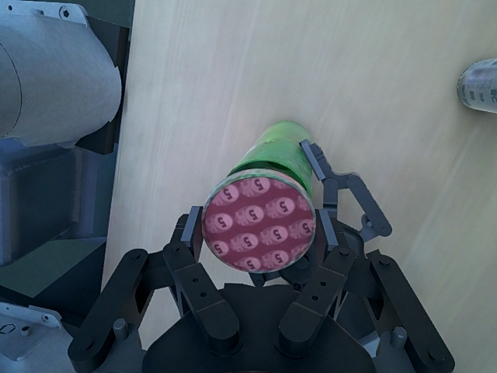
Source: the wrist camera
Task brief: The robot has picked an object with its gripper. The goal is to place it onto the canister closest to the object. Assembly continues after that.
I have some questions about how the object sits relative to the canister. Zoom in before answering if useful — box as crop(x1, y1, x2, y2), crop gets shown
crop(170, 100, 360, 290)
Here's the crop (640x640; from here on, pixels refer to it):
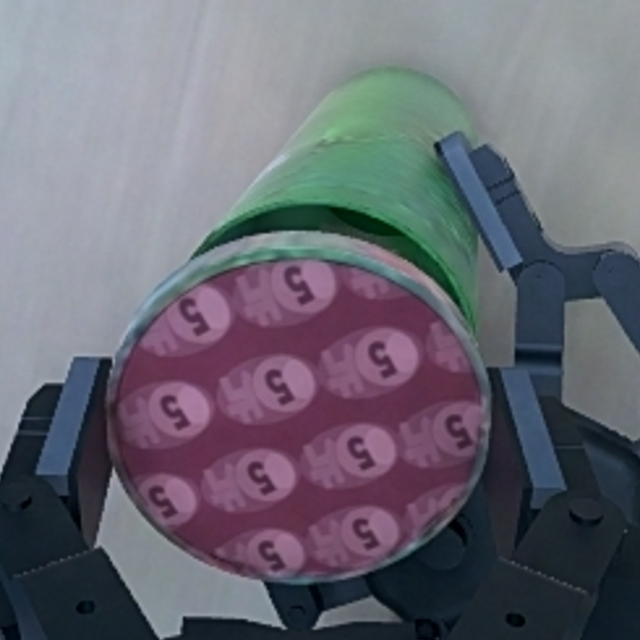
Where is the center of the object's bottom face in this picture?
(297, 406)
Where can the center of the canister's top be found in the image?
(316, 353)
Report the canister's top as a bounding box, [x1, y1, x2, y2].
[163, 198, 478, 496]
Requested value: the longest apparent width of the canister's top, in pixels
319 px
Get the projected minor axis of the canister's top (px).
291 px
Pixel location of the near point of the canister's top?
(374, 208)
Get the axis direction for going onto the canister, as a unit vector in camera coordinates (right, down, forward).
[0.19, -0.31, 0.93]
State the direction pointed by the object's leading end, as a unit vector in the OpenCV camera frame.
[0.02, -0.41, 0.91]
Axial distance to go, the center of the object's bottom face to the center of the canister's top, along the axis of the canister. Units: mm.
24.9 mm
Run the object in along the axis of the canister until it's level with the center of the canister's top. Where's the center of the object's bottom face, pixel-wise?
(316, 357)
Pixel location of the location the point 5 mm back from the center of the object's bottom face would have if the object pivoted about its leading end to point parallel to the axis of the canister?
(293, 417)
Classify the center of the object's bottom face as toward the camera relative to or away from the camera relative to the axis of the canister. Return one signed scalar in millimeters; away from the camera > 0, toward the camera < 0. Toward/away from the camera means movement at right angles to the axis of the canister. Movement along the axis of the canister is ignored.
0.8
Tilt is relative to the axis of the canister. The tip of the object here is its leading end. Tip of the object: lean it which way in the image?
Right
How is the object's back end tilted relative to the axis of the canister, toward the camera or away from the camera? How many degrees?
Away, 2°
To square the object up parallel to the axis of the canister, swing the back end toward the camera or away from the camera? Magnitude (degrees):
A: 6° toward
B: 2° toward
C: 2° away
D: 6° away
B
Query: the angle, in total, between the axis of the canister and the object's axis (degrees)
11°
